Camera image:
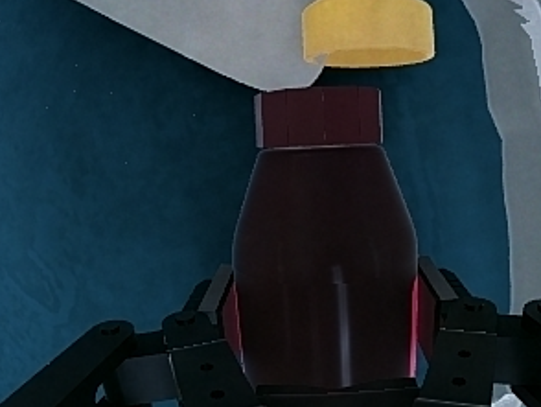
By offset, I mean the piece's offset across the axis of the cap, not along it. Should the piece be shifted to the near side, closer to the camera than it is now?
No

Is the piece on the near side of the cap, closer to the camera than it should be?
Yes

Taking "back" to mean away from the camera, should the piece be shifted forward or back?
back

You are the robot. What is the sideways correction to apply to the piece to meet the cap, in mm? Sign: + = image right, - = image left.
+16 mm
